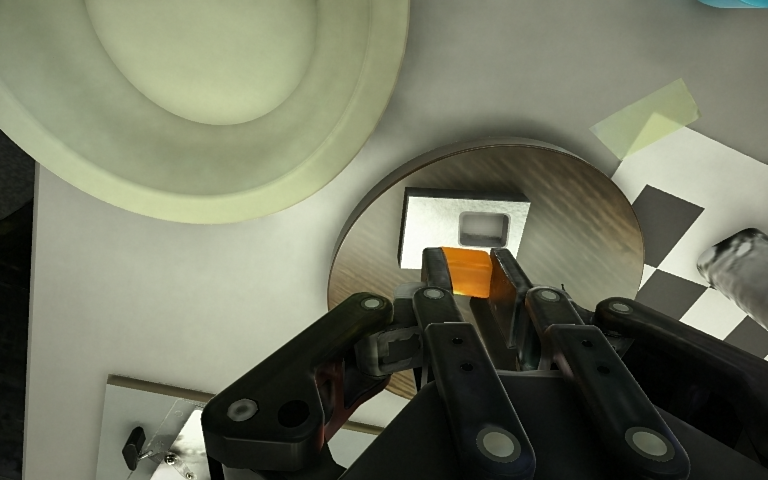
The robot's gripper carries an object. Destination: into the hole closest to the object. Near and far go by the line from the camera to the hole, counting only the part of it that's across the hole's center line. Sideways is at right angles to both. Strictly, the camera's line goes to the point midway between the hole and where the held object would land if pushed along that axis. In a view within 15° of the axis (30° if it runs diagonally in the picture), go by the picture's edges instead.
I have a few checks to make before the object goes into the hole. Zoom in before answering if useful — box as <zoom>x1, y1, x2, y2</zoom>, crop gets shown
<zoom>350, 130, 580, 360</zoom>
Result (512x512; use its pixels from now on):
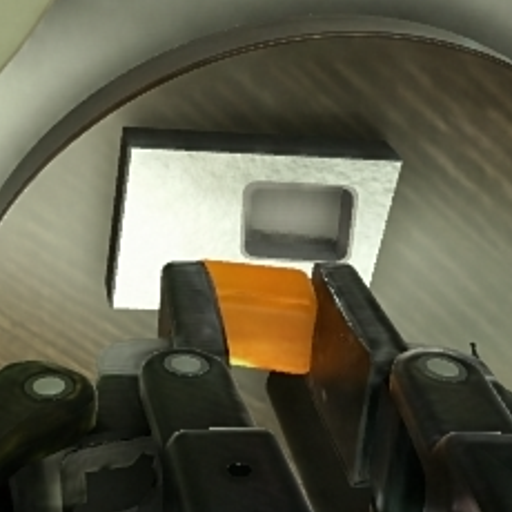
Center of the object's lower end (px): (248,296)
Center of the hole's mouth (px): (298,224)
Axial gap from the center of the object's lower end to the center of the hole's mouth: 27.6 mm
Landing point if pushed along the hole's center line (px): (218,226)
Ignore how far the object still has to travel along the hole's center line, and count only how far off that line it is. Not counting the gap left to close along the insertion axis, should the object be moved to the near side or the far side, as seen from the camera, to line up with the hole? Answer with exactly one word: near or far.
far
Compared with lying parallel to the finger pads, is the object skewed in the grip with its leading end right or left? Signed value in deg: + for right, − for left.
+5
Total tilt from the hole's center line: 10 degrees
